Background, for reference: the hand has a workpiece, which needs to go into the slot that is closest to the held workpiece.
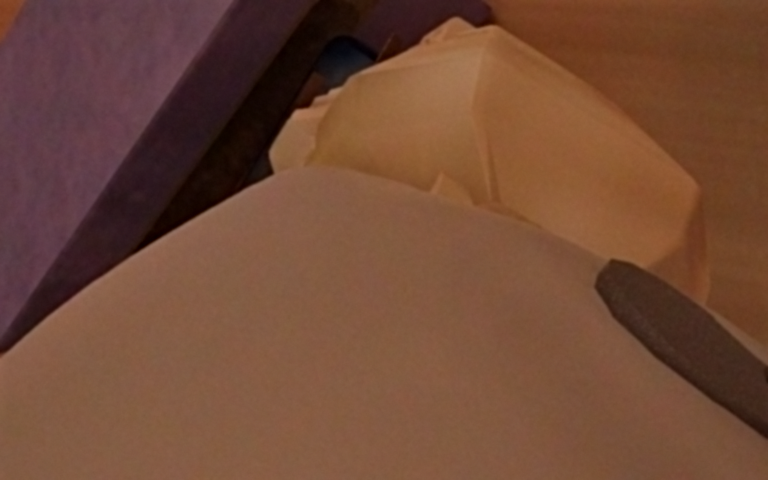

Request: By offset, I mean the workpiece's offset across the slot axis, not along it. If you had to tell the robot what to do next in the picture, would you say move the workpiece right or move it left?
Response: I'd say move it right.
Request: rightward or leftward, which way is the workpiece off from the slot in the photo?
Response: leftward
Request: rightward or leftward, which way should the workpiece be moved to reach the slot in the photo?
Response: rightward
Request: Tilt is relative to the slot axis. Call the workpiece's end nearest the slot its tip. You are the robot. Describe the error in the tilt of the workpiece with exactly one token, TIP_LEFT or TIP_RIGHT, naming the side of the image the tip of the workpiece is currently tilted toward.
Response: TIP_LEFT
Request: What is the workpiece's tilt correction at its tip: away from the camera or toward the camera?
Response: The tip needs 2° away from the camera.
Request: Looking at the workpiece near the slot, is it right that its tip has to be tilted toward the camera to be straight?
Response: No
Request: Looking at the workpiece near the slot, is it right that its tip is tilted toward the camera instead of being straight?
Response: Yes
